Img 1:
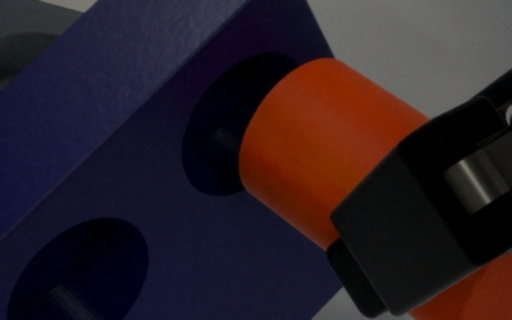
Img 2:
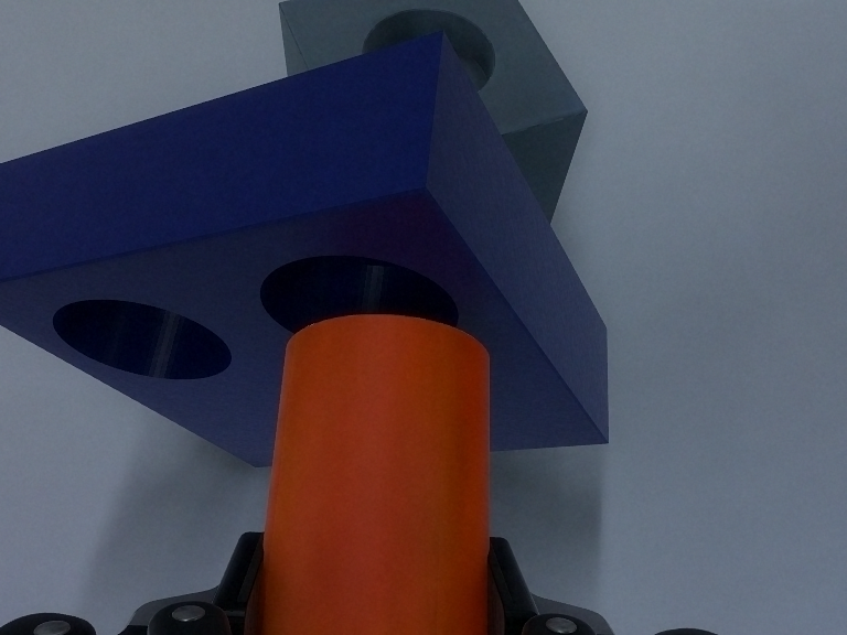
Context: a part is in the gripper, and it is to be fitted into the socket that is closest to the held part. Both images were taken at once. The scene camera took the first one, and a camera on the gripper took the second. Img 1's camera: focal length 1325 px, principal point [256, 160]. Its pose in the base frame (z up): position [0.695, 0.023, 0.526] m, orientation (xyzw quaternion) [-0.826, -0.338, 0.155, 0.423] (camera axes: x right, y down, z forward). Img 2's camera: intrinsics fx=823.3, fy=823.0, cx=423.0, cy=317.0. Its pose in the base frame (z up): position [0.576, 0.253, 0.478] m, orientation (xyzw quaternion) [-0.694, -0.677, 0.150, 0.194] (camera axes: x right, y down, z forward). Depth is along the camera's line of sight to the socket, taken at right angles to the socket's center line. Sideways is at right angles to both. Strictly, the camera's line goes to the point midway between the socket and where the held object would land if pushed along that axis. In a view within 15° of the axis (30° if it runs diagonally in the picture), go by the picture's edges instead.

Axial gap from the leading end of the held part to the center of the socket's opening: 12.7 mm
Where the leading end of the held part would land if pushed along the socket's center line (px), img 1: [269, 108]
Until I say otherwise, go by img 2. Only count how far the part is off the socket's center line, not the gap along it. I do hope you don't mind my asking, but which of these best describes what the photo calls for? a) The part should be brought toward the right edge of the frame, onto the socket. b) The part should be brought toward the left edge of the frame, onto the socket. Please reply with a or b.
b
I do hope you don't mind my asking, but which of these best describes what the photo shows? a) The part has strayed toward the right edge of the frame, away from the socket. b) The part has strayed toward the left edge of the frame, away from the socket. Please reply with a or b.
a
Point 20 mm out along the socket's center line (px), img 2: [347, 388]
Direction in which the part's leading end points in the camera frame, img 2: [0.04, -0.90, 0.43]
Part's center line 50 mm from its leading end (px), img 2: [374, 590]
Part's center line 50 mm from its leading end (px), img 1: [428, 221]
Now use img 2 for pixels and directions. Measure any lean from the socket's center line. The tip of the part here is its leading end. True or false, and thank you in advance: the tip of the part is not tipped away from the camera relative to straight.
True
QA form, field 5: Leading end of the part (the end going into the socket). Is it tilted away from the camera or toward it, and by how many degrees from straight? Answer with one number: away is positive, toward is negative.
-3°
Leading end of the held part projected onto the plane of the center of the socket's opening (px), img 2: [394, 308]
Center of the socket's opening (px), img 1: [247, 125]
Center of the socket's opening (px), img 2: [359, 309]
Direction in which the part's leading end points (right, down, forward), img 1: [-0.67, -0.50, 0.55]
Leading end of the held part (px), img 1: [297, 128]
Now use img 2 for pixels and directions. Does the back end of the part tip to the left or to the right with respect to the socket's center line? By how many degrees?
Right, 3 degrees
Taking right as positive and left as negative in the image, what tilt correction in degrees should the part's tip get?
3°
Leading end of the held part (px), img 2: [388, 357]
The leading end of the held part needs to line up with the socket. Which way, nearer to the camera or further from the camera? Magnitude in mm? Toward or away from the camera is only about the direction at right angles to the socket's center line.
Further, 3.1 mm
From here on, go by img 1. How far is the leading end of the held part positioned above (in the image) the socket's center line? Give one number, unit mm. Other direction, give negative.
7.8
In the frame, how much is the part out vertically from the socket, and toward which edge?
7.8 mm, toward the top edge
